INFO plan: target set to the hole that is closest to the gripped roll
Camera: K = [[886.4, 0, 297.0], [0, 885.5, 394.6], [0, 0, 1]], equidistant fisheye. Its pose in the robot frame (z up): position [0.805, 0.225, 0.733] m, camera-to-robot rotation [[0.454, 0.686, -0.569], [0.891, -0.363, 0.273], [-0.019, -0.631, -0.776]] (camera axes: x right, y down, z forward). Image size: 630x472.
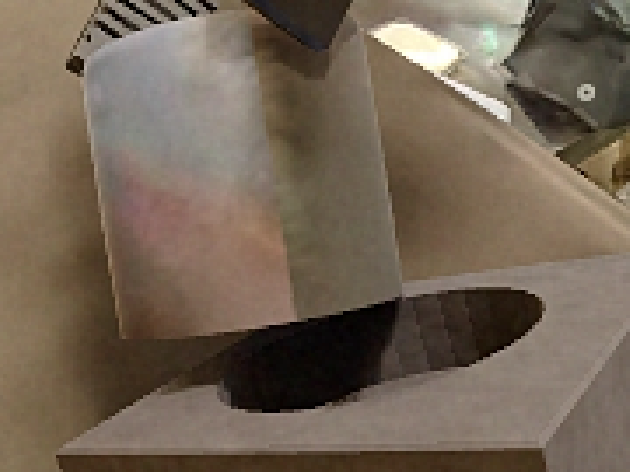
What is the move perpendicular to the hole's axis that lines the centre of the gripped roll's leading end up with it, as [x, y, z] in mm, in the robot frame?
[26.1, 8.4, 19.3]
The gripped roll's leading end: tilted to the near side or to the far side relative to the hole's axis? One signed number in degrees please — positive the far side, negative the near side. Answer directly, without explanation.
-6
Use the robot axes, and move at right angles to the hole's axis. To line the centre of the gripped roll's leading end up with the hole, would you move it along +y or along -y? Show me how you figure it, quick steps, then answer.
Move right ≈ 18.6 mm, along [0.26, 0.94, 0.19]
Move to the far side ≈ -27.9 mm, along [-0.76, 0.33, -0.56]
y: 18.6 × 0.94 + -27.9 × 0.33 = 8.3 mm
Final answer: +y
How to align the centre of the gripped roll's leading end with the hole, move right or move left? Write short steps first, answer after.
Leading end at [262, 312], hole at [378, 341]
Gap along the axis ≈ 5.2 mm
Pushed straight in, it lands at [270, 336]
Its miss has a component of 101.8 px left
Scale that way ≈ 5.48 px/mm
Offset = 101.8 / 5.48 = 18.6 mm
Final answer: right
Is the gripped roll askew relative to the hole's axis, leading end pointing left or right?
left
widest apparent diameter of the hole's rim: 339 px
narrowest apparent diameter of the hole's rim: 89 px
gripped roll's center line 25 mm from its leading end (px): [242, 186]
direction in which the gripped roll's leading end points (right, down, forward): [0.15, 0.97, 0.18]
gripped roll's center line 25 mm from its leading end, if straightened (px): [224, 190]
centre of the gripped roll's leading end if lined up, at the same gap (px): [370, 312]
